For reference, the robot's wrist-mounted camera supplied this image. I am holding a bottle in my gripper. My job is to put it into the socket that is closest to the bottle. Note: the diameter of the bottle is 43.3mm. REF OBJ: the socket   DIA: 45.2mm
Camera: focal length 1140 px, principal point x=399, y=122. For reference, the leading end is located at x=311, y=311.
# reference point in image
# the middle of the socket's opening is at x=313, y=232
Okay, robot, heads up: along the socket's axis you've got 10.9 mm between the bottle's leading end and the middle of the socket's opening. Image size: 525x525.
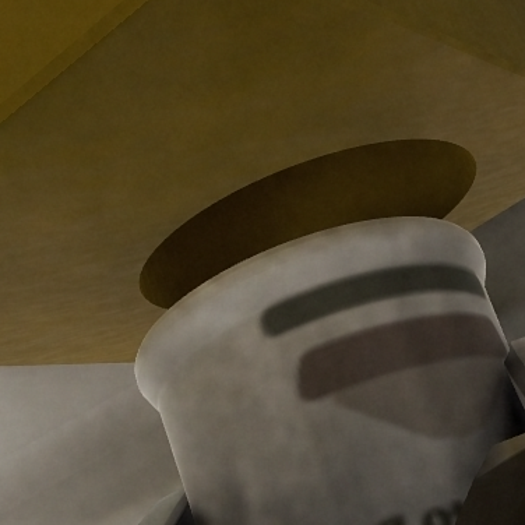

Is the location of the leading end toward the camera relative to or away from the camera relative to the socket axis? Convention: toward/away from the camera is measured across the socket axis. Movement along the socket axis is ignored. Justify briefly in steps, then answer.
Leading end at x=311, y=311, socket at x=313, y=232
Gap along the axis ≈ 10.9 mm
Pushed straight in, it lands at x=282, y=231
Its miss has a component of 12.2 px toward the camera
Scale that way ≈ 2.73 px/mm
Offset = 12.2 / 2.73 = 4.5 mm
Answer: toward
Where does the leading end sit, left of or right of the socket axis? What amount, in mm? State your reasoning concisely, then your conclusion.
Leading end at x=311, y=311, socket at x=313, y=232
Gap along the axis ≈ 10.9 mm
Pushed straight in, it lands at x=282, y=231
Its miss has a component of 29.0 px left
Scale that way ≈ 8.0 px/mm
Offset = 29.0 / 8.0 = 3.6 mm
Answer: 3.6 mm left
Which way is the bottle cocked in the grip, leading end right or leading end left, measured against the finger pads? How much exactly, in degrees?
0°
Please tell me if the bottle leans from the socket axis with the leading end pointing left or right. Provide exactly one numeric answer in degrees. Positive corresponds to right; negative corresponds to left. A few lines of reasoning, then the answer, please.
Leading end at x=311, y=311
20 mm back along its center line: x=369, y=469
If it were straight, that would be at x=371, y=471
The difference has a component of 0.8 px left
At about 8.96 px/mm, that's 0.8 / 8.96 = 0.1 mm
Its back end leans asin(0.1 / 20) = 0° that way
Answer: 0
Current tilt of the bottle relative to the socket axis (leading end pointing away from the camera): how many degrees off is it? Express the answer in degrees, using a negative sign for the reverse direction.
5
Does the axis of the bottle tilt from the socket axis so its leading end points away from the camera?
yes
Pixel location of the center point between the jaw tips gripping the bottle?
x=392, y=494
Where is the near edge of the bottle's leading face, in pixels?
x=282, y=240
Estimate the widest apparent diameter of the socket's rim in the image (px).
358
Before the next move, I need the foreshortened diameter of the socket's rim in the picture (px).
122
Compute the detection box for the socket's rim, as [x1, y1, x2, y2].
[139, 138, 476, 312]
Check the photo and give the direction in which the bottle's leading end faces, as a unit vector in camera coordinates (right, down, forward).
[-0.36, -0.81, 0.47]
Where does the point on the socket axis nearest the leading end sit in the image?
x=343, y=309
